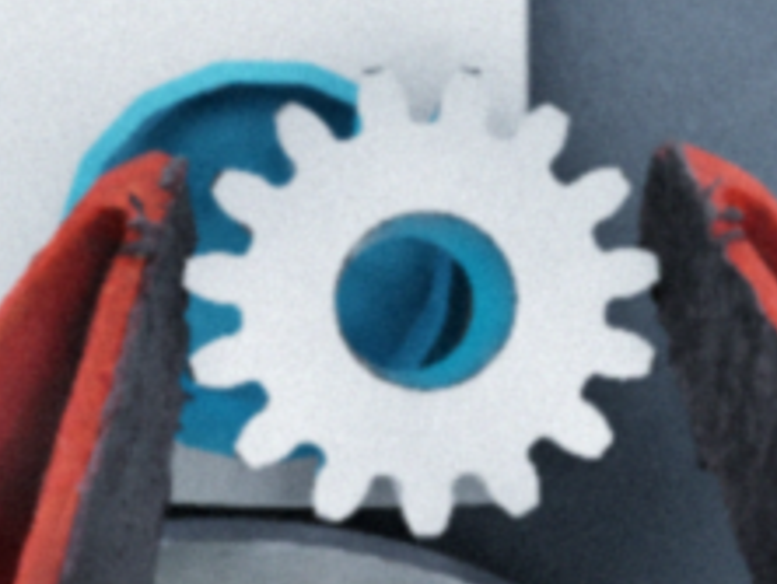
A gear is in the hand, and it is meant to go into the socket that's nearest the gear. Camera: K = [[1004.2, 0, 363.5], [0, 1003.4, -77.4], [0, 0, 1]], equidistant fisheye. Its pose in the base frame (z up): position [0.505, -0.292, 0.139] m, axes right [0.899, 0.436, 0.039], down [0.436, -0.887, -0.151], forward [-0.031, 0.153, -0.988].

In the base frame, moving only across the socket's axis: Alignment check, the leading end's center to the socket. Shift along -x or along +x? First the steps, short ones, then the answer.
Move right ≈ -16.1 mm, along [0.90, 0.44, 0.00]
Move down in the image ≈ -2.3 mm, along [0.44, -0.90, 0.00]
x: -16.1 × 0.9 + -2.3 × 0.44 = -15.5 mm
So: -x
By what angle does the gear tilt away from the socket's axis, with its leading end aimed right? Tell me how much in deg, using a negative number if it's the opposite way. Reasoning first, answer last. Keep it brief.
Leading end at (404, 304)
20 mm back along its center line: (420, 301)
If it were straight, that would be at (422, 352)
The difference has a component of 1.4 px left
At about 11.05 px/mm, that's 1.4 / 11.05 = 0.1 mm
Its rear end leans asin(0.1 / 20) = 0° that way
So: 0
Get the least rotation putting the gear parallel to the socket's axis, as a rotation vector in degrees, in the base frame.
[12, 6, 0]
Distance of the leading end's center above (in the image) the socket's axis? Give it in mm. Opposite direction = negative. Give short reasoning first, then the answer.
Leading end at (404, 304), socket at (262, 268)
Gap along the axis ≈ 9.5 mm
Pushed straight in, it lands at (398, 286)
Its miss has a component of 18.5 px down in the image
Scale that way ≈ 8.1 px/mm
Offset = 18.5 / 8.1 = 2.3 mm
So: -2.3
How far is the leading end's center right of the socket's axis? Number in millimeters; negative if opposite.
16.1
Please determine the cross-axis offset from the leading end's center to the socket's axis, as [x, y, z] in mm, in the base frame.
[-15.5, -5.0, 0.0]
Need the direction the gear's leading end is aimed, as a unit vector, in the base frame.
[0.11, -0.21, -0.97]
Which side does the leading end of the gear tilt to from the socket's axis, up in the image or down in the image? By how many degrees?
down, 14°
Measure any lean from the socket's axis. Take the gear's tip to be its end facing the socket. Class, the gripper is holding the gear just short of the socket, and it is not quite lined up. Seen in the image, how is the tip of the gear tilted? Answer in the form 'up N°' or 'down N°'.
down 14°
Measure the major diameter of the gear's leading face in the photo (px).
379 px
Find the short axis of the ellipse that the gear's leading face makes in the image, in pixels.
369 px
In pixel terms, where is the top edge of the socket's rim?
(262, 79)
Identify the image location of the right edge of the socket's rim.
(453, 266)
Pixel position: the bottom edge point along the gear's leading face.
(406, 491)
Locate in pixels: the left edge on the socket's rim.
(76, 261)
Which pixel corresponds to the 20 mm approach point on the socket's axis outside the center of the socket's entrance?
(250, 305)
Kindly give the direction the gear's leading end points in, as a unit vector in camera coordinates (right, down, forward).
[-0.03, 0.38, 0.92]
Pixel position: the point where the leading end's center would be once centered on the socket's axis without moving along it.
(257, 284)
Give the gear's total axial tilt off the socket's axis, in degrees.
14°
